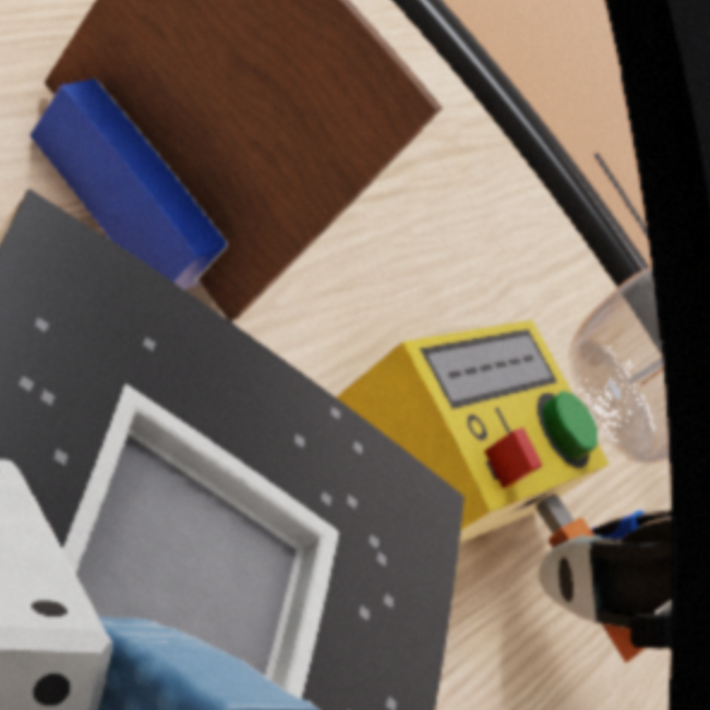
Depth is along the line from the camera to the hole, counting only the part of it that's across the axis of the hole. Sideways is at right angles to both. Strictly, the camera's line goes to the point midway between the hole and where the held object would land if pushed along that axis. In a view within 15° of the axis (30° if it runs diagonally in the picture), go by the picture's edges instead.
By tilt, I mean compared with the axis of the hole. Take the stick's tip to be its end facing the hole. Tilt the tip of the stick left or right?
Right
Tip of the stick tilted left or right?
Left
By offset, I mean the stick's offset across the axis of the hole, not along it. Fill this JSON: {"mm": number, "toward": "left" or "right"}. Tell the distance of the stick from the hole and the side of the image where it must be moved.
{"mm": 5.8, "toward": "left"}
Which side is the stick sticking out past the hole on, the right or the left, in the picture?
right
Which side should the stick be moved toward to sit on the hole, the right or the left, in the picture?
left
